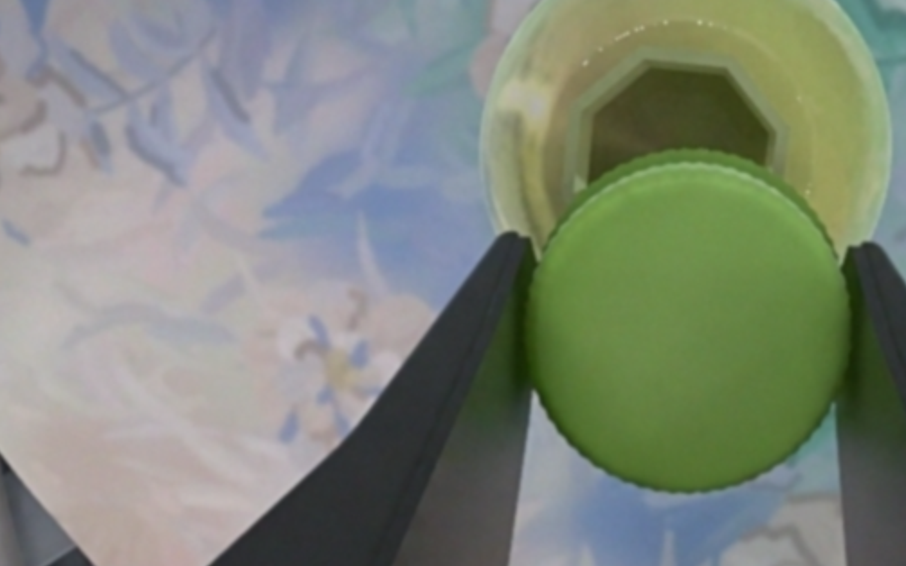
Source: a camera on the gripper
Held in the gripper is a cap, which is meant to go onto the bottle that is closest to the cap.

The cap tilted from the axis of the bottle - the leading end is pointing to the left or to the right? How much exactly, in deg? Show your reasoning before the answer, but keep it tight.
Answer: Leading end at [687, 307]
10 mm back along its center line: [687, 323]
If it were straight, that would be at [686, 322]
The difference has a component of 1.2 px to the right
At about 10.33 px/mm, that's 1.2 / 10.33 = 0.1 mm
Its back end leans asin(0.1 / 10) = 1° that way, so its leading end points to the left
Answer: Left, 1 degree
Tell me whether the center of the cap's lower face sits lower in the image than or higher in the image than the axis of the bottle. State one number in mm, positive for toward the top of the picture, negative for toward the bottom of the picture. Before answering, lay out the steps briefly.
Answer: Leading end at [687, 307], bottle at [674, 162]
Gap along the axis ≈ 11.5 mm
Pushed straight on, it lands at [688, 293]
Its miss has a component of 130.5 px toward the bottom of the picture
Scale that way ≈ 8.78 px/mm
Offset = 130.5 / 8.78 = 14.9 mm
Answer: -14.9
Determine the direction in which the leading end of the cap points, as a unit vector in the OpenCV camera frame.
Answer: [0.05, -0.18, 0.98]
